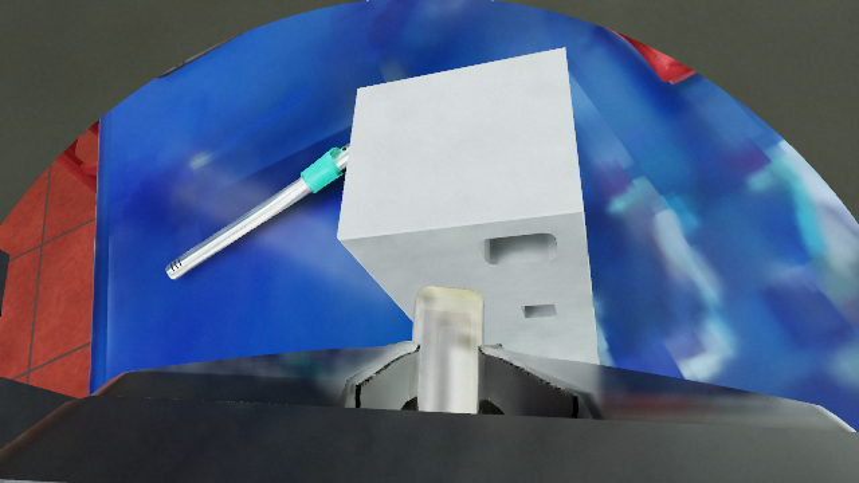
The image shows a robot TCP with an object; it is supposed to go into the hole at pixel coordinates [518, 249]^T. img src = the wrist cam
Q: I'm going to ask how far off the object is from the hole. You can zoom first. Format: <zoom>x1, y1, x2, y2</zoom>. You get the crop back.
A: <zoom>290, 140, 620, 470</zoom>
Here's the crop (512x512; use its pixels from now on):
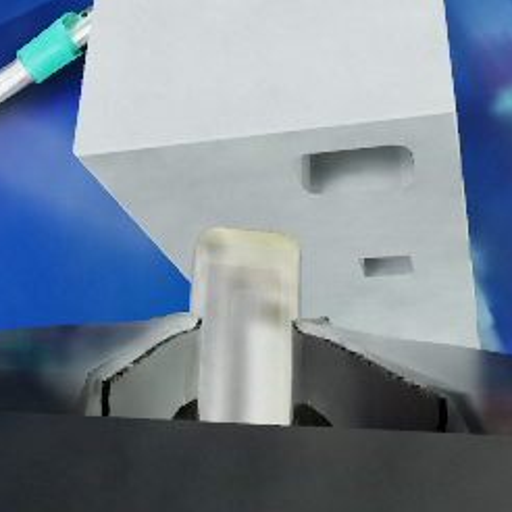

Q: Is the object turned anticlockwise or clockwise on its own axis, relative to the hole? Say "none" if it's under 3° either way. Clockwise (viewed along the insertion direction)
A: clockwise

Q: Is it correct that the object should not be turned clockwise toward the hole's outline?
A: Yes

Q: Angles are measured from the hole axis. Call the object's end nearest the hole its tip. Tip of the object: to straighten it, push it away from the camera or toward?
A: Away

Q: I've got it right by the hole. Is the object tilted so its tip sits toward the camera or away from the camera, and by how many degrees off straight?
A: Tip toward the camera, 4°

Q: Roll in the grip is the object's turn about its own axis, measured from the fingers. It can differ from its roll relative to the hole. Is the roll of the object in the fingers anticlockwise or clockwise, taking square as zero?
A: clockwise

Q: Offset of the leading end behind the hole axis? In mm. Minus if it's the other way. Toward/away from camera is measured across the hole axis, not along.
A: -10.3

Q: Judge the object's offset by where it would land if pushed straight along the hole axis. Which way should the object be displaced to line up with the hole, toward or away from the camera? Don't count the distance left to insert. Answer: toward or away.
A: away

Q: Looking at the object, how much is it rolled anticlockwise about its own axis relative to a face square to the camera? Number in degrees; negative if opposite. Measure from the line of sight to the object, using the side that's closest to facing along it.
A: -10
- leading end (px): [246, 236]
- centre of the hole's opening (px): [354, 171]
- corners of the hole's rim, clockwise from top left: [287, 156], [410, 142], [419, 185], [306, 196]
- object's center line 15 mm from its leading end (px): [243, 341]
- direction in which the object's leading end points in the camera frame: [0.05, -0.91, 0.42]
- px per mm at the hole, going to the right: 6.3
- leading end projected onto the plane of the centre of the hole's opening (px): [248, 140]
